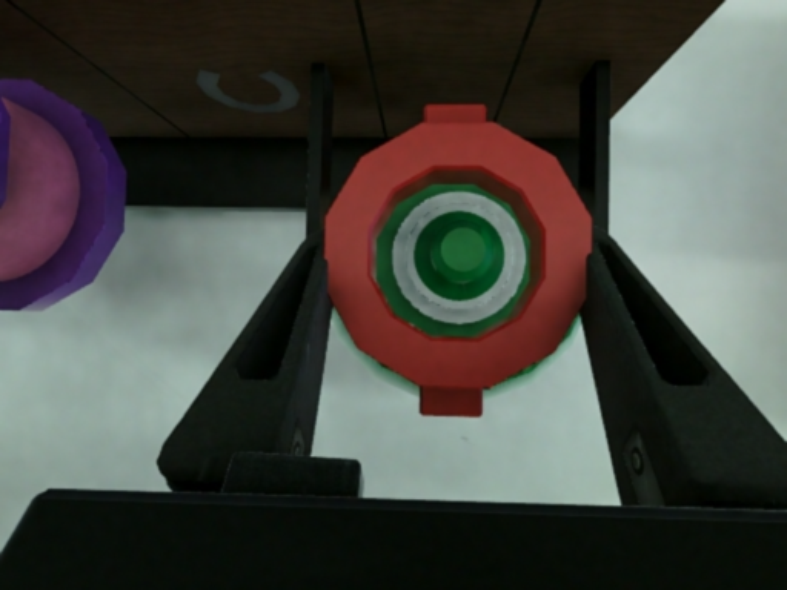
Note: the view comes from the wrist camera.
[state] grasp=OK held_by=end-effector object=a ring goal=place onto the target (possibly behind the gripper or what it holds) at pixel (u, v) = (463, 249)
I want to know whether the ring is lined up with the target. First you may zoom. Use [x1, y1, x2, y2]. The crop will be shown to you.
[220, 0, 630, 410]
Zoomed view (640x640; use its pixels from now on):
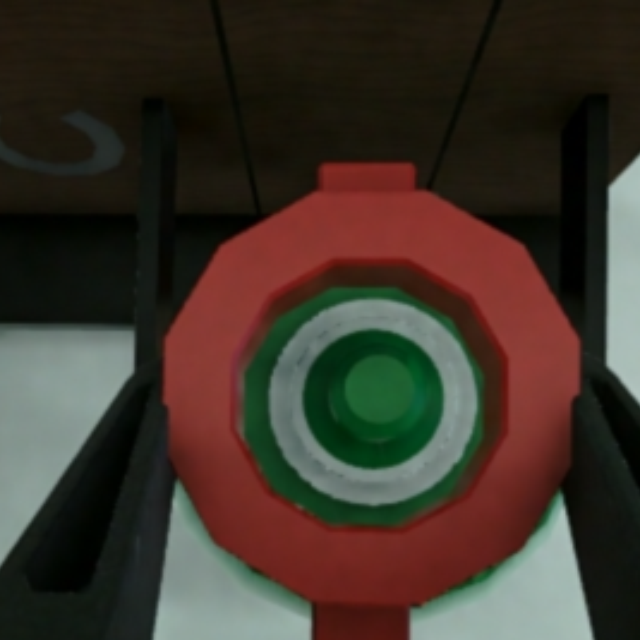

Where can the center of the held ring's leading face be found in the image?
(362, 405)

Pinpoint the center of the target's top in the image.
(379, 388)

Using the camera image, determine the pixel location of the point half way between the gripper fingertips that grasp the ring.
(362, 378)

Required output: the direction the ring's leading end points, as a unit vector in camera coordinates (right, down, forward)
[0.06, 0.05, 1.00]

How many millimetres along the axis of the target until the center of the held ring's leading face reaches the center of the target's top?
Unclear when looking along the axis: probably 15 to 31 mm. A side view would settle it.

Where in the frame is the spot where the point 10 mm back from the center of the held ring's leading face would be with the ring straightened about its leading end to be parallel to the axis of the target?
(365, 398)

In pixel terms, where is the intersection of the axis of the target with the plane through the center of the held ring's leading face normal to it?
(393, 367)

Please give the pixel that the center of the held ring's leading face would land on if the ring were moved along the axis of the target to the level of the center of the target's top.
(354, 420)

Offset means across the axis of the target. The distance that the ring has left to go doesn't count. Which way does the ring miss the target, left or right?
left

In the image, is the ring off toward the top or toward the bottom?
Bottom

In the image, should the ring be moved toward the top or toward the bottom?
Top
